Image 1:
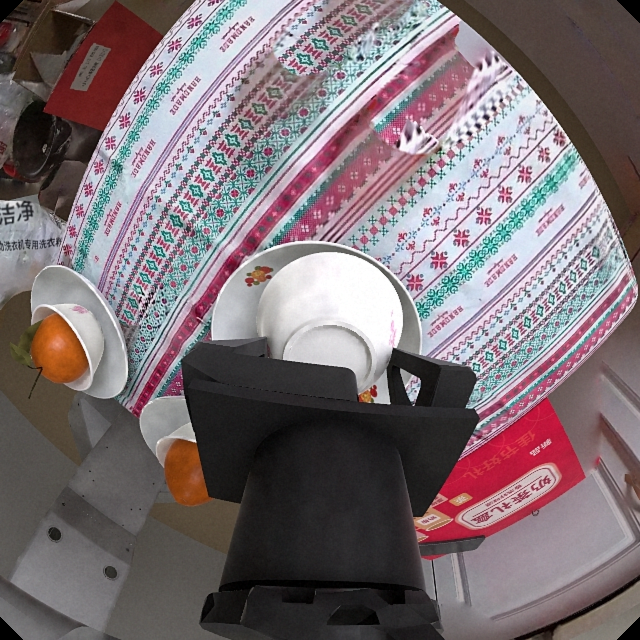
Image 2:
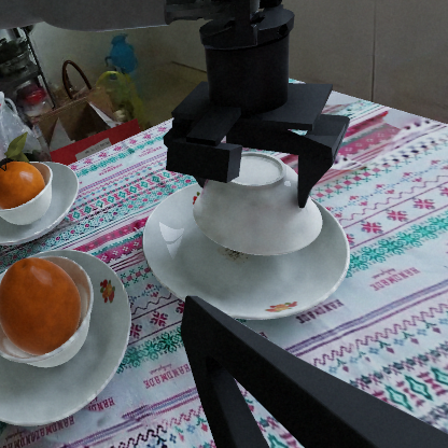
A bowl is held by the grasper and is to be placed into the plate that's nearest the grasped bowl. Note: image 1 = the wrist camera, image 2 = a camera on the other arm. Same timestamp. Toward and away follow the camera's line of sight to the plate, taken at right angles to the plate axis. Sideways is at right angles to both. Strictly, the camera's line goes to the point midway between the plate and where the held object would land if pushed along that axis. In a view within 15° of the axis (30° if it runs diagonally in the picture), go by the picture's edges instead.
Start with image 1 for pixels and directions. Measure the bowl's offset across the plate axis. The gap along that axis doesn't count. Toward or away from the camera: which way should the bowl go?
Away from the camera
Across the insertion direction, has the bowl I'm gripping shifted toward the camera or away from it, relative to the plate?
It has shifted toward the camera.
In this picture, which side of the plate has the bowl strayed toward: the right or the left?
It has strayed toward the right.
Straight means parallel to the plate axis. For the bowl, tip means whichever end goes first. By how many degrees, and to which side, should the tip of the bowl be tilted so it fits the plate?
3° to the right
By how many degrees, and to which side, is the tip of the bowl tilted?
3° to the left
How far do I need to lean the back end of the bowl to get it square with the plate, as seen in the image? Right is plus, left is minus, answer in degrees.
-3°
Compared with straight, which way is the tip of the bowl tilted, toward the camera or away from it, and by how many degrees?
Away from the camera, 4°
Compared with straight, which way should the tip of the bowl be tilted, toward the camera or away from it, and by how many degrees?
Toward the camera, 4°
